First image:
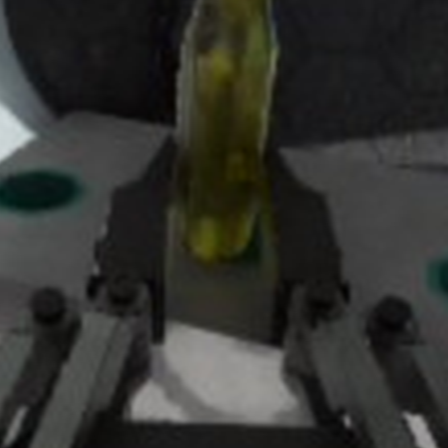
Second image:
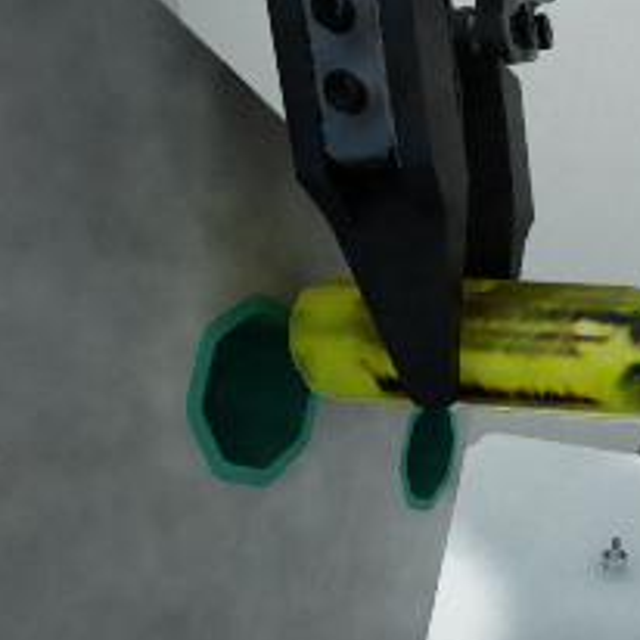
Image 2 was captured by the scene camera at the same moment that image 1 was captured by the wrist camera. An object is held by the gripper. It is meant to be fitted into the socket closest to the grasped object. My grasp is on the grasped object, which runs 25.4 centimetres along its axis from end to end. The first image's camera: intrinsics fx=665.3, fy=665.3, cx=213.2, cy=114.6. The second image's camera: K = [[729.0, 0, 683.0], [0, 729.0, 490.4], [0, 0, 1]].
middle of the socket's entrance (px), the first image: [242, 234]
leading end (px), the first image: [210, 243]
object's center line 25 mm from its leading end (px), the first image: [217, 166]
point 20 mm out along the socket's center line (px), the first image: [248, 174]
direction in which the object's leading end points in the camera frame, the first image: [-0.07, 0.90, 0.43]
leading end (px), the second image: [314, 337]
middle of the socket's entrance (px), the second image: [262, 393]
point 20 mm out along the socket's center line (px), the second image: [373, 411]
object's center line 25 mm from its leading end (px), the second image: [446, 346]
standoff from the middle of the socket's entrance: 2.7 mm
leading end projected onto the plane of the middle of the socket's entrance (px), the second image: [300, 334]
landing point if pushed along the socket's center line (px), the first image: [210, 251]
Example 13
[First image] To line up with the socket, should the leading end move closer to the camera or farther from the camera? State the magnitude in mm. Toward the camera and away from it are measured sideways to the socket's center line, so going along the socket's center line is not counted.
10.6 mm farther
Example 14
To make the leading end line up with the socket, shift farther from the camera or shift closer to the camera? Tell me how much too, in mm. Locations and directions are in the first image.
10.6 mm farther
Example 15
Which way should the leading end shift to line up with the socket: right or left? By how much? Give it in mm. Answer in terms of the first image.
9.0 mm right
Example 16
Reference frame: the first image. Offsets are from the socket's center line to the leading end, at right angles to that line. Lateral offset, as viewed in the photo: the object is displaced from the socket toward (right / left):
Left
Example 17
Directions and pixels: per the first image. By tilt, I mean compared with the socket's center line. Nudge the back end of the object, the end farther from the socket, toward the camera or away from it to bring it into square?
Away from it
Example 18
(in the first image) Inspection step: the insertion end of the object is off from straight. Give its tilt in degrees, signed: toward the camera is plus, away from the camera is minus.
-4°
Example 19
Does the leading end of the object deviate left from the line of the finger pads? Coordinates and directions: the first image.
yes
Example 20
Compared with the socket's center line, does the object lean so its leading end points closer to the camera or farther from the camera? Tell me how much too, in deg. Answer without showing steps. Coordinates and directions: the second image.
1° farther
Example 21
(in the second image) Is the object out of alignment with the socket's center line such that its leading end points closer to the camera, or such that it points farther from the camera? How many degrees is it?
1° farther
